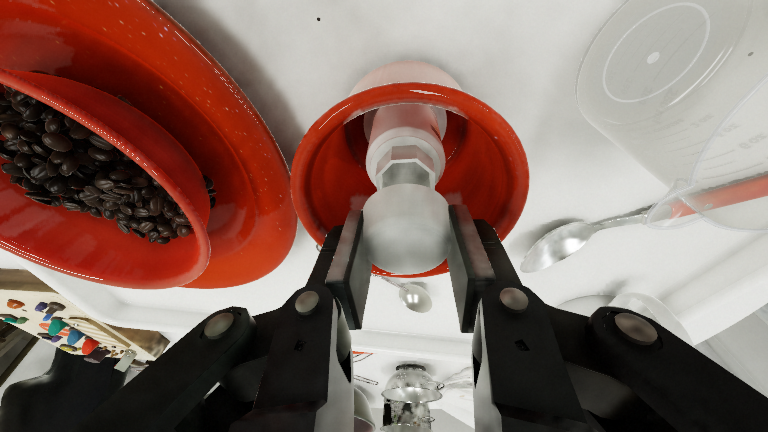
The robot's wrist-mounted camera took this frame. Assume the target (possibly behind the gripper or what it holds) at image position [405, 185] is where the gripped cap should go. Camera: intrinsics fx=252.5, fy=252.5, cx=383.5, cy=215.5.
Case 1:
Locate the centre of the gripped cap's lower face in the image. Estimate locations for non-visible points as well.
[405, 217]

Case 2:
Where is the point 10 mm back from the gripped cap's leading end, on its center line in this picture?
[406, 238]

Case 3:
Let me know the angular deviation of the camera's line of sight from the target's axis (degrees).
34

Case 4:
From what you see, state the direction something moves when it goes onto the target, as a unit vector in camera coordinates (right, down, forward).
[0.06, -0.65, 0.76]

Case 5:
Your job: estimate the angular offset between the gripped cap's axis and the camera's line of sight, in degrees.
47

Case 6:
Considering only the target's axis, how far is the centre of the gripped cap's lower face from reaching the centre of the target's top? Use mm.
18.5 mm

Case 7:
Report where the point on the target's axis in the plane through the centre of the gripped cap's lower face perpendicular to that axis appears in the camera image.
[406, 214]

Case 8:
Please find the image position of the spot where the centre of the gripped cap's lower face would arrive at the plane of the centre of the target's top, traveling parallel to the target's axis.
[405, 188]

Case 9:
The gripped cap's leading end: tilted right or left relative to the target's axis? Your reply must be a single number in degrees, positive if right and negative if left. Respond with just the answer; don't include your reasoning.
0

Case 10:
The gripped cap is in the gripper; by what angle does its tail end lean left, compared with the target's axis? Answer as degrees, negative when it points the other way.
0

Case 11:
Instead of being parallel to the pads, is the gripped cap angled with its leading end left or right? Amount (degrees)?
0°

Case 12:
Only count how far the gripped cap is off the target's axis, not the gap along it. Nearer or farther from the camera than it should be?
farther

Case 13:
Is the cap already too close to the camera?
No

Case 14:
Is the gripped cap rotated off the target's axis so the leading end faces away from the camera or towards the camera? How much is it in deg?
6° towards

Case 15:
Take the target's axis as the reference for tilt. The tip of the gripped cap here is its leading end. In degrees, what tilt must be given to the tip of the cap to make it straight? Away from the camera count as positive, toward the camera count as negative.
+6°
